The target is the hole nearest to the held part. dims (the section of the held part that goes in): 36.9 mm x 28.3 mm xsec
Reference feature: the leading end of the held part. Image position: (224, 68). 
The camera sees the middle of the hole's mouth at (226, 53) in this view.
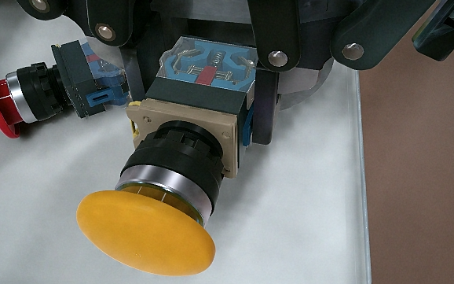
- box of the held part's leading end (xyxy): [183, 32, 266, 101]
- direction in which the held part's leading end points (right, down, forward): [0.27, -0.71, 0.65]
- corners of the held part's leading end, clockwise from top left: (183, 32), (266, 45), (262, 101), (189, 88)
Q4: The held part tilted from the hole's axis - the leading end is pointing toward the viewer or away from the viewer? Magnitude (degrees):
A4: away, 7 degrees
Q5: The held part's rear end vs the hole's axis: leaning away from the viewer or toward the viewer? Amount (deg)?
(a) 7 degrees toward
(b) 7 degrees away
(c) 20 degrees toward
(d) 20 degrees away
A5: a
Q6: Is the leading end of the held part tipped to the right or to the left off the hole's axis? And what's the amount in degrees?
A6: right, 8 degrees
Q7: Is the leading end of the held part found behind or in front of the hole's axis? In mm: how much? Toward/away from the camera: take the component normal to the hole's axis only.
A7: behind, 3.0 mm
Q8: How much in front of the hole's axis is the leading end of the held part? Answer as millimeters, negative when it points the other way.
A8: -3.0
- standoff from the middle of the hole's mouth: 5.3 mm
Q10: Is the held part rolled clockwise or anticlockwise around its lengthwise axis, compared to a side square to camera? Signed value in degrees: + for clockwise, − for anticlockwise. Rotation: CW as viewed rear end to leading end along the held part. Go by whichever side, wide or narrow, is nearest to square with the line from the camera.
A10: -21
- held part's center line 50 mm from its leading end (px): (179, 166)
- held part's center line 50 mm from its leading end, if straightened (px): (198, 181)
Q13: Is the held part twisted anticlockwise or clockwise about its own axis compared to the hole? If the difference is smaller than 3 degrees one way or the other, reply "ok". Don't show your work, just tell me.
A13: ok
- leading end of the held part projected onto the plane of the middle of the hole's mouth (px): (227, 58)
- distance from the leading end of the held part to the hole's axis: 3.2 mm
